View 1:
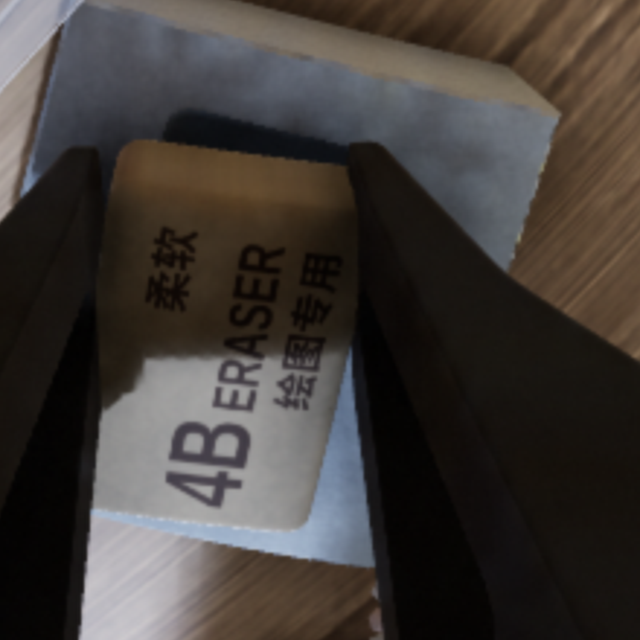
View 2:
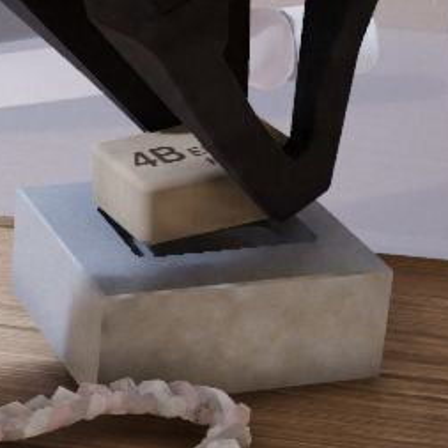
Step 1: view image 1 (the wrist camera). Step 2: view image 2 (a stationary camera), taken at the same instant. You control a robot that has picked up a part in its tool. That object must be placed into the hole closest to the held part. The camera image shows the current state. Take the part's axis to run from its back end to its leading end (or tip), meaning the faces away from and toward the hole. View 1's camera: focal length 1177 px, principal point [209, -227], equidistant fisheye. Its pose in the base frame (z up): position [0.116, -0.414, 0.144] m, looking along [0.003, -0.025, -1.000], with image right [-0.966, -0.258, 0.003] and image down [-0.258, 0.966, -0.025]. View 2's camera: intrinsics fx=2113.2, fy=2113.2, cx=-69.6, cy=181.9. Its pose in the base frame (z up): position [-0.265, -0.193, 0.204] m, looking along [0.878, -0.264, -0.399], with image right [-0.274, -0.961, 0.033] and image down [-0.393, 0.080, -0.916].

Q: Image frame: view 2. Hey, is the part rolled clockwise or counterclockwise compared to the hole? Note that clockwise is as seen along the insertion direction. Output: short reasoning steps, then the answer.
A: Across its leading end, its midline runs from [114, 225] to [279, 188]
Matched to the hole, that would run from [110, 220] to [284, 192]
So it's rolled about 6° counterclockwise
Answer: counterclockwise

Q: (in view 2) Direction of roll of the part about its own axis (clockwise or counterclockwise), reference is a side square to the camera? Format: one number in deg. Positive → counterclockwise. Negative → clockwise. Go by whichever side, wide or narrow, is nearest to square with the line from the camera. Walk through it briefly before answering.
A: Across its leading end, its midline runs from [114, 225] to [279, 188]
Square to the camera, that would run from [104, 204] to [293, 208]
So it's rolled about 29° counterclockwise
Answer: +29

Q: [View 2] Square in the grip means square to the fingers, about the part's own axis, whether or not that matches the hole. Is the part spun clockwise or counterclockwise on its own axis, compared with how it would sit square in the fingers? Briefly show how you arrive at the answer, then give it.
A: Across its leading end, its midline runs from [114, 225] to [279, 188]
Square in the fingers, that would run from [123, 231] to [270, 182]
So it's rolled about 10° clockwise
Answer: clockwise

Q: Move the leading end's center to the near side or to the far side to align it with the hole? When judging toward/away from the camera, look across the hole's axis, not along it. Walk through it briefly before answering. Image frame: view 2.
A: View 2: leading end at [198, 206], hole at [206, 223]
View 1: leading end at [215, 312], hole at [242, 301]
Let g be the gap along the axis, d the offset away from view 2's camera, and s the offset to the right in view 2
s ≈ -1.9 mm
In view 2 it looks 3.3 mm out along the axis: 0.91 g + 0.41 d = 3.3
In view 1 it looks 1.1 mm out along the axis: 0.41 g - 0.63 d - 0.66 s = 1.1
Solving: g = 2.7 mm, d = 2.0 mm
Answer: near side

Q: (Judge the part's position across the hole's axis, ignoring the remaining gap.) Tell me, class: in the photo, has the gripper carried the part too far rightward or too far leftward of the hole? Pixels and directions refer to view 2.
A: It has carried it too far leftward.

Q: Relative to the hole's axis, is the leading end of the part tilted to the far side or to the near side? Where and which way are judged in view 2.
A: far side

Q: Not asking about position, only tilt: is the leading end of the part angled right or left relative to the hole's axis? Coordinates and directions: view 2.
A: right
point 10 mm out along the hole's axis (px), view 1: [244, 341]
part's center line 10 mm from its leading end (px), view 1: [215, 360]
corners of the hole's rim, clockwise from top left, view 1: [171, 103], [410, 160], [305, 472], [82, 423]
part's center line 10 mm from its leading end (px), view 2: [199, 162]
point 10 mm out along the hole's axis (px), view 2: [210, 178]
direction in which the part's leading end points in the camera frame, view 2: [0.04, 0.90, 0.42]
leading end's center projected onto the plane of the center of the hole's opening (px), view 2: [197, 218]
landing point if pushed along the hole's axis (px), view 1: [215, 302]

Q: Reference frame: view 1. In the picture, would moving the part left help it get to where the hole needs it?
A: No

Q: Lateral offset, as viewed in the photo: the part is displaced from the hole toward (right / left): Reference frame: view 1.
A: Left
